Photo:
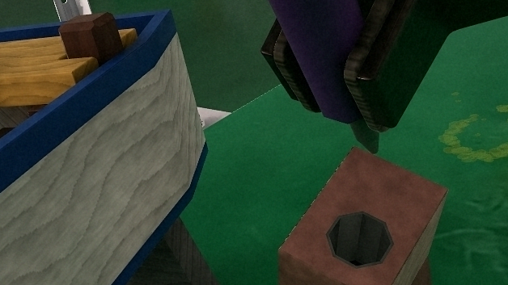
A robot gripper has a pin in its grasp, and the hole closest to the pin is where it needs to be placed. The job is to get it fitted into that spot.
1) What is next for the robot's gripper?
Tilt the pin's tail end 17 degrees right and 9 degrees away from the camera, pivoting on its leading end. Then push it straight in.
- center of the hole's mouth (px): (359, 239)
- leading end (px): (374, 150)
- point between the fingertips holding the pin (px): (328, 95)
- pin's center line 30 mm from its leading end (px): (331, 45)
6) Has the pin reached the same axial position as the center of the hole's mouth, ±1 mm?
no
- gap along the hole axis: 31 mm
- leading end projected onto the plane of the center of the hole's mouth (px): (359, 240)
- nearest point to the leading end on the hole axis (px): (374, 148)
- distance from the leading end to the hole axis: 0 mm
